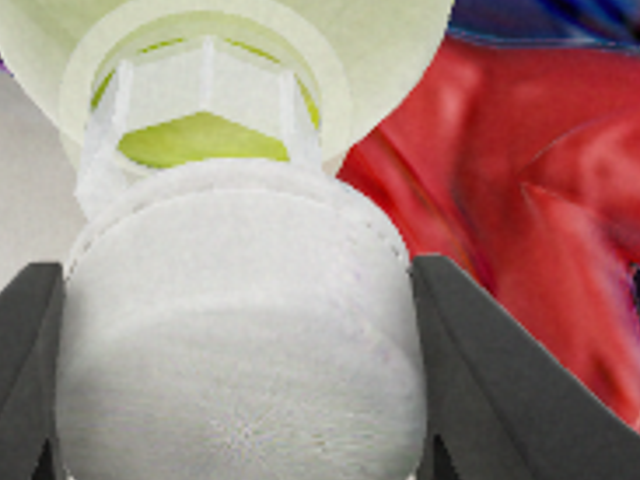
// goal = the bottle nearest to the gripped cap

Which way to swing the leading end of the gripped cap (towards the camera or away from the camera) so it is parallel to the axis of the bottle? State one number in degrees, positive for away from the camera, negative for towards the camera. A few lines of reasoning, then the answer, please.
Leading end at [239, 293]
10 mm back along its center line: [239, 379]
If it were straight, that would be at [238, 375]
The difference has a component of 4.1 px away from the camera
At about 8.78 px/mm, that's 4.1 / 8.78 = 0.5 mm
Its tail end leans asin(0.5 / 10) = 3° that way, so its leading end points towards the camera
So: +3
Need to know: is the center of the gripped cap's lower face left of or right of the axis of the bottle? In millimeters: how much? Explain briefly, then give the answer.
Leading end at [239, 293], bottle at [201, 201]
Gap along the axis ≈ 15.4 mm
Pushed straight on, it lands at [239, 186]
Its miss has a component of 38.0 px right
Scale that way ≈ 10.12 px/mm
Offset = 38.0 / 10.12 = 3.8 mm
So: 3.8 mm right
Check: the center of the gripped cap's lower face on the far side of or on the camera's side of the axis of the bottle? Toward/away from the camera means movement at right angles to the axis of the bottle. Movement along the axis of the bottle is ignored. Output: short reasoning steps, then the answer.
Leading end at [239, 293], bottle at [201, 201]
Gap along the axis ≈ 15.4 mm
Pushed straight on, it lands at [239, 186]
Its miss has a component of 16.0 px towards the camera
Scale that way ≈ 8.04 px/mm
Offset = 16.0 / 8.04 = 2.0 mm
So: camera's side
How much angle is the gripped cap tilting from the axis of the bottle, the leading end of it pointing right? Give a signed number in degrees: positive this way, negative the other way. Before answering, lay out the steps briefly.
Leading end at [239, 293]
10 mm back along its center line: [239, 379]
If it were straight, that would be at [238, 375]
The difference has a component of 1.3 px right
At about 12.11 px/mm, that's 1.3 / 12.11 = 0.1 mm
Its tail end leans asin(0.1 / 10) = 1° that way, so its leading end points left
So: -1
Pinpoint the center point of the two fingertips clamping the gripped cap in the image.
[238, 313]
